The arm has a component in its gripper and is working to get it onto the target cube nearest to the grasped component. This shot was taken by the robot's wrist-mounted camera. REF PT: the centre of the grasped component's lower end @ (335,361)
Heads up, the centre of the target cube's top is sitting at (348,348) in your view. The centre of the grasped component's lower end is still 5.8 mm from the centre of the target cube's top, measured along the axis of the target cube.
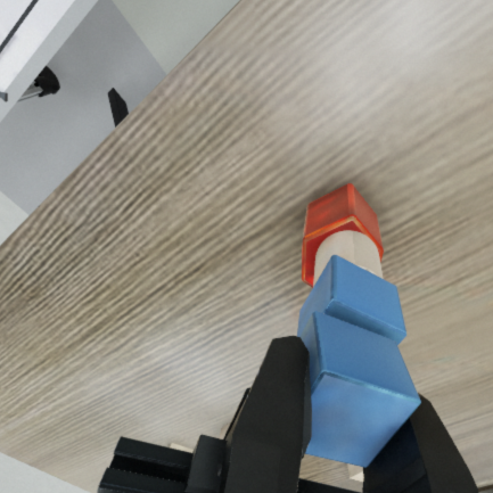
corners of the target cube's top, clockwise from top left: (332,298), (409,334), (361,388), (292,361)
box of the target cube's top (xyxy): [292, 298, 409, 388]
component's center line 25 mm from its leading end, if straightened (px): (335,421)
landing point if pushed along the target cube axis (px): (335,349)
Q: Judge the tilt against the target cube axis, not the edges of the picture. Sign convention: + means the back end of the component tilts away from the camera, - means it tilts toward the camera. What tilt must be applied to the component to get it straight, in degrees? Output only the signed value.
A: +5
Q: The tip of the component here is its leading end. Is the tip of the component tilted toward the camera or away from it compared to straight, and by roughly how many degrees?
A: Away from the camera, 5°
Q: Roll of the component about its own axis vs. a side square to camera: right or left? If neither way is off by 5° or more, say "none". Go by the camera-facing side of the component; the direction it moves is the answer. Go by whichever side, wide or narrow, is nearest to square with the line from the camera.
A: right
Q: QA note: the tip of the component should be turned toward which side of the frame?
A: Right
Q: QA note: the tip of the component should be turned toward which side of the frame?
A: Right
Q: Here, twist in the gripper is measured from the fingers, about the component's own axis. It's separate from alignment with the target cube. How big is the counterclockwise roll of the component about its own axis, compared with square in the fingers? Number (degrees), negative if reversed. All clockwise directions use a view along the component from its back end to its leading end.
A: 0
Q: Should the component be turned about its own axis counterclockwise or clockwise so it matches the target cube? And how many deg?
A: clockwise, 1°
